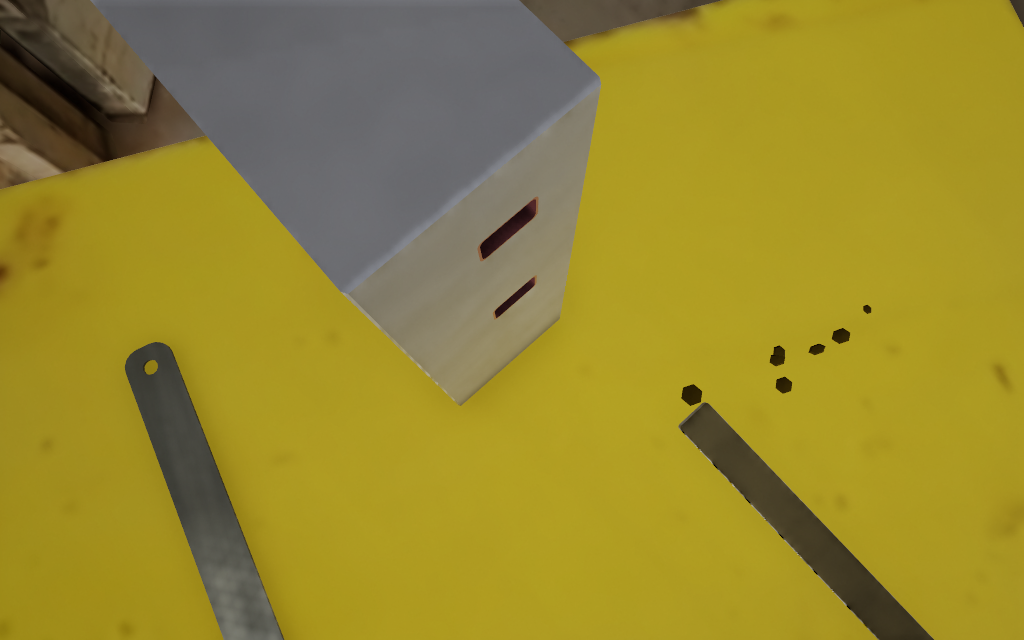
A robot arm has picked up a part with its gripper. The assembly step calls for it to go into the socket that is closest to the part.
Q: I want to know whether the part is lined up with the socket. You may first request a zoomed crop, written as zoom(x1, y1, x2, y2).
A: zoom(370, 110, 880, 620)
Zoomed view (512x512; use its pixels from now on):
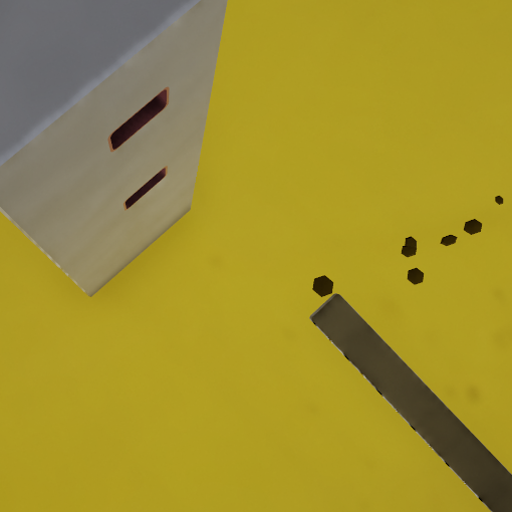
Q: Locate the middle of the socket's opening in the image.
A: (145, 188)
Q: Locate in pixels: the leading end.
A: (323, 305)
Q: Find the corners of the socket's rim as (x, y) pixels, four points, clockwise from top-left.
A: (124, 201), (165, 166), (165, 176), (126, 209)
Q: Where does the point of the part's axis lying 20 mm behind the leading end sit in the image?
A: (411, 398)
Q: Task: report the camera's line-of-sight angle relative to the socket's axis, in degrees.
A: 78
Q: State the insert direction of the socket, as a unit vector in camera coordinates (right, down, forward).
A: [-0.66, -0.72, 0.19]
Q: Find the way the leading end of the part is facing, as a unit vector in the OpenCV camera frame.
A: [-0.68, -0.73, 0.11]
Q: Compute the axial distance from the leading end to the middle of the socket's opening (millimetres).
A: 35
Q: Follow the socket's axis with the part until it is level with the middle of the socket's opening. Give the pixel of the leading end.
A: (179, 153)
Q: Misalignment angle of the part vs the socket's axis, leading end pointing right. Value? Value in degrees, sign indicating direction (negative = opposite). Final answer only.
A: 0
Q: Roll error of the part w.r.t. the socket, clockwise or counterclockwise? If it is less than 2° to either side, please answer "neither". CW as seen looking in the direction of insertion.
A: counterclockwise
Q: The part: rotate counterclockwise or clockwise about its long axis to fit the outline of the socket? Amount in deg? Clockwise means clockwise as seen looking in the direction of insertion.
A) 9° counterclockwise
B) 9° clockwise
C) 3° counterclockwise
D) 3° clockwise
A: B
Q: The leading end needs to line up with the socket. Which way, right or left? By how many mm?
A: 8 mm left
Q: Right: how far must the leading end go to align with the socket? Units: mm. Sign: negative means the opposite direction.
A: -8
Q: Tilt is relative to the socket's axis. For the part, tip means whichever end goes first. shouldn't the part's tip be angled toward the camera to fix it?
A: no
